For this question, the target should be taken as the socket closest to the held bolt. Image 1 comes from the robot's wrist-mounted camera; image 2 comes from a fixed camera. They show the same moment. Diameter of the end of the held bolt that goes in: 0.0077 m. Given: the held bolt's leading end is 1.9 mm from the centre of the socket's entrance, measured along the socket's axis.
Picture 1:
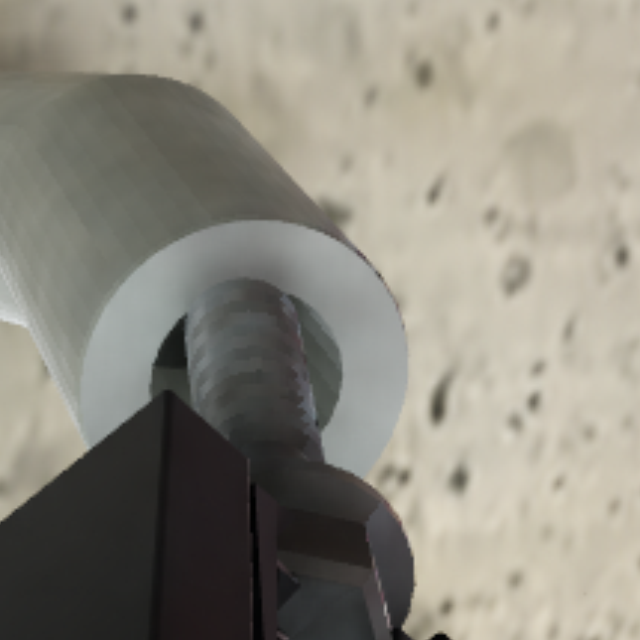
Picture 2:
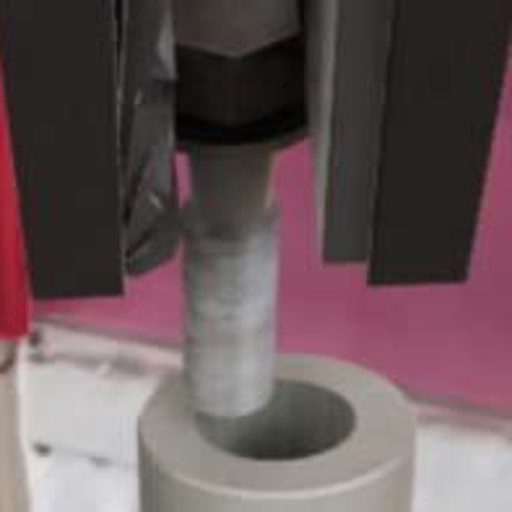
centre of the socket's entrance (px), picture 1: (247, 381)
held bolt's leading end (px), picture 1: (241, 329)
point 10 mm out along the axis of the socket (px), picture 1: (282, 433)
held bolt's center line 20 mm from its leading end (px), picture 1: (265, 483)
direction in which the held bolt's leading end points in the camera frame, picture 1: [-0.12, -0.40, 0.91]
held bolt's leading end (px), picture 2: (228, 386)
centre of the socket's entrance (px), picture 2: (275, 418)
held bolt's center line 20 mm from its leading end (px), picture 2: (230, 202)
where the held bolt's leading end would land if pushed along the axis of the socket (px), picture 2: (228, 405)
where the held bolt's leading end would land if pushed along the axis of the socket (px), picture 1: (235, 320)
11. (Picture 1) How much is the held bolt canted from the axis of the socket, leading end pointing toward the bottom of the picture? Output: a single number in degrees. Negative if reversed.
-9
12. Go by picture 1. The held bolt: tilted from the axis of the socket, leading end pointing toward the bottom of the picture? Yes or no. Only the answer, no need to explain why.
no
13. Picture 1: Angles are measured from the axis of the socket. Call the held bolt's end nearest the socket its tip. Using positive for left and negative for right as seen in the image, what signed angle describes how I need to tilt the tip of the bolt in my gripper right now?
9°
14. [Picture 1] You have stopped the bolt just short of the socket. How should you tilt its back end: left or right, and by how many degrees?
Right, 9°
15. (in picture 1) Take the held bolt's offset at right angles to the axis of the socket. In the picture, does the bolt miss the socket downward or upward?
It misses upward in the picture.
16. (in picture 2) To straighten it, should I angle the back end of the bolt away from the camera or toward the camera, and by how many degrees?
Away from the camera, 13 degrees
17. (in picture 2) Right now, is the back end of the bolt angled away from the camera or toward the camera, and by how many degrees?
Toward the camera, 13 degrees
